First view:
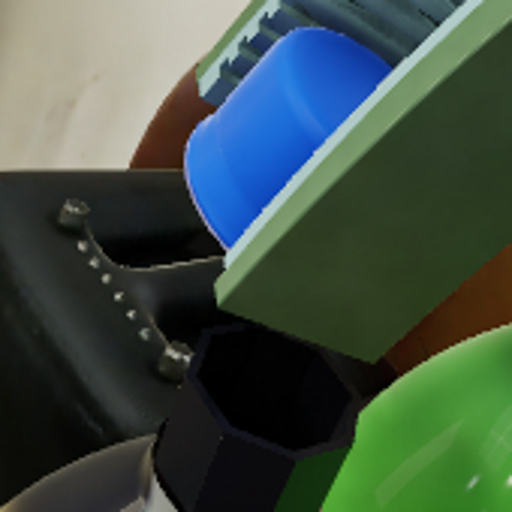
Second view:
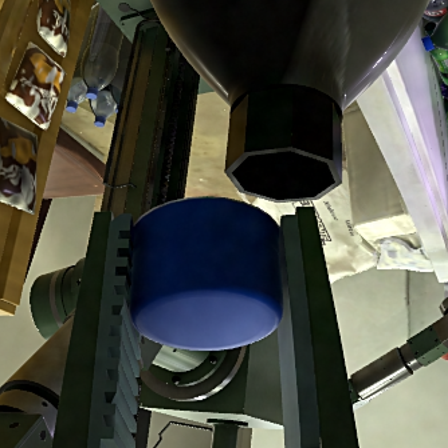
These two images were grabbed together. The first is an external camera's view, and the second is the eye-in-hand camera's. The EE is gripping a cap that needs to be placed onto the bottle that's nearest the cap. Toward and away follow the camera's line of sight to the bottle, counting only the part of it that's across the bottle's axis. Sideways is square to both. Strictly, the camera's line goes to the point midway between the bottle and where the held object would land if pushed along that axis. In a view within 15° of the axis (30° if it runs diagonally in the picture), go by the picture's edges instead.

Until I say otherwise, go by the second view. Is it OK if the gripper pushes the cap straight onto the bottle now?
No. Tilt the cap's rear end 7° to the left and 12° further from the camera, pivoting on its leading end. Move the cap 15.3 mm to the right and 2.3 mm nearer to the camera. Then guide it straight on.
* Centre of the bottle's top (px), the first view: [276, 385]
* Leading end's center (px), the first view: [283, 209]
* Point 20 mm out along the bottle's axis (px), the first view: [337, 260]
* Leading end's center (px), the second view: [205, 243]
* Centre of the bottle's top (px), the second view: [283, 177]
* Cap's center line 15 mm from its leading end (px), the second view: [206, 308]
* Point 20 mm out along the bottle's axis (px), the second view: [279, 266]
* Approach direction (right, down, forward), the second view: [0.12, -0.89, 0.43]
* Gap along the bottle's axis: 15.5 mm
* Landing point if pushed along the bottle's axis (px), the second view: [212, 177]
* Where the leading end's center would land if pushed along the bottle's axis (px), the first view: [239, 303]
